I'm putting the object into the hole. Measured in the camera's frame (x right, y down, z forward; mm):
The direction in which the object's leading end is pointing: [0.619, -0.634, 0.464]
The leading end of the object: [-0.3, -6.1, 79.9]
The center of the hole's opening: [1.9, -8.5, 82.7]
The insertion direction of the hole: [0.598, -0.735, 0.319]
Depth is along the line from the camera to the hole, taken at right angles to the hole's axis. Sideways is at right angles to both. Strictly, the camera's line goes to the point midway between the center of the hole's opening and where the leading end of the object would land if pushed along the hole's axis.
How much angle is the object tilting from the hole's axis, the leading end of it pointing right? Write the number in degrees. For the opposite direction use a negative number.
+5
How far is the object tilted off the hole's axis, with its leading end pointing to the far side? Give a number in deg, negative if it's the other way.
+9
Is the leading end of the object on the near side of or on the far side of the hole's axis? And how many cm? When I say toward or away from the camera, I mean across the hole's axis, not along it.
Near side, 0.16 cm
